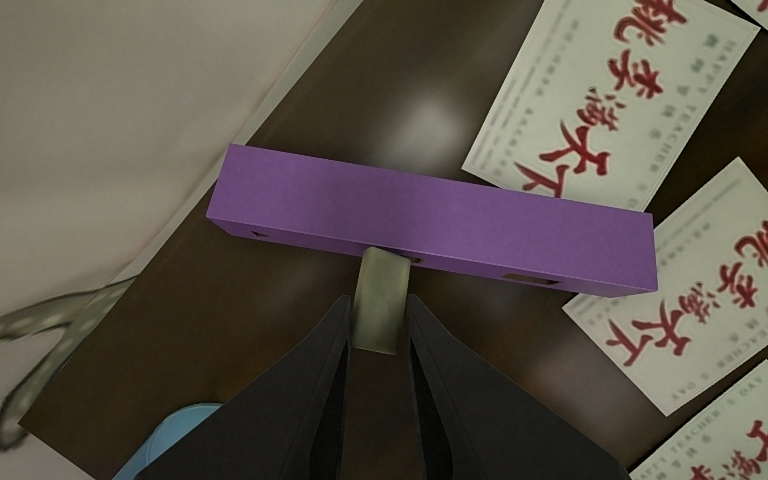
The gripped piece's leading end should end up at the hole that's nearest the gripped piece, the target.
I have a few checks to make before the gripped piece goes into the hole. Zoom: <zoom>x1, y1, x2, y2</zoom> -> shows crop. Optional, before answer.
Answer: <zoom>300, 200, 490, 390</zoom>
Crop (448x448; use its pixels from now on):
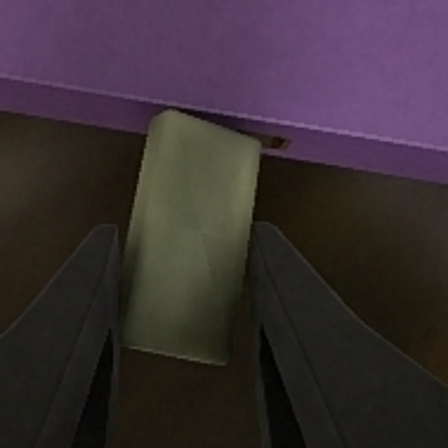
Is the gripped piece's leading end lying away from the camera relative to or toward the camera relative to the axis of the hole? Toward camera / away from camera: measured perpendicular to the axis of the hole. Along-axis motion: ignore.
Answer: toward
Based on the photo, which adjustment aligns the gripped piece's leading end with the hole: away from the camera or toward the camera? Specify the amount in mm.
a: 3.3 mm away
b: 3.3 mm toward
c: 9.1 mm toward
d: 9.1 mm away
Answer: d
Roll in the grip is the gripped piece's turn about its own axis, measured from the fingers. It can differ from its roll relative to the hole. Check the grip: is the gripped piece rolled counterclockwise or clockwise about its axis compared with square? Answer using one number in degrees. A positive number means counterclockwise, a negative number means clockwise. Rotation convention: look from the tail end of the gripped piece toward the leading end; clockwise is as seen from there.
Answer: -27.5
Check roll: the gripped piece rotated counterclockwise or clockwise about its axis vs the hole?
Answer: clockwise
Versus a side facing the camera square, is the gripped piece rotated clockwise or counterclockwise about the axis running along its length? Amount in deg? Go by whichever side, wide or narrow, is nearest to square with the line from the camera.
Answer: clockwise, 25.8°
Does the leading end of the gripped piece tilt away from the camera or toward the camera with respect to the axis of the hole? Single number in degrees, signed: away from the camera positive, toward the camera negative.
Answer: 5.8
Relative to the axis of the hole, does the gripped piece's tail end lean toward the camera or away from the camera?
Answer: toward
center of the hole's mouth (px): (225, 134)
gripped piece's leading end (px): (207, 127)
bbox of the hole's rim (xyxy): [168, 119, 286, 149]
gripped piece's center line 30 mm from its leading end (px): (176, 312)
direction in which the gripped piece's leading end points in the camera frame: [0.16, -0.91, 0.37]
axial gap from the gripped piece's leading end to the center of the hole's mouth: 1.4 mm
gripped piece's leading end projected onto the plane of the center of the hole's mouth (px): (208, 119)
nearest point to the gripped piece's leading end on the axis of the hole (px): (224, 142)
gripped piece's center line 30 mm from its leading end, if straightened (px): (178, 314)
